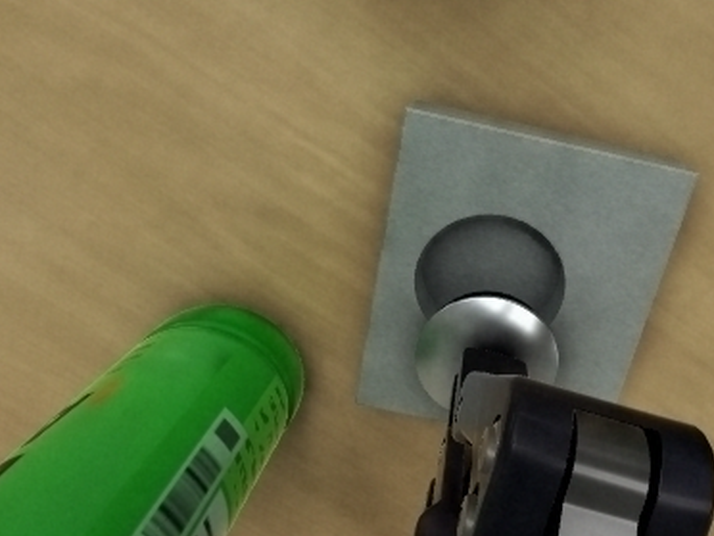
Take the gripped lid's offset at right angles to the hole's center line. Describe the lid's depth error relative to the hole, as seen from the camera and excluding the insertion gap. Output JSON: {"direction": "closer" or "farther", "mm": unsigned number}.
{"direction": "farther", "mm": 24}
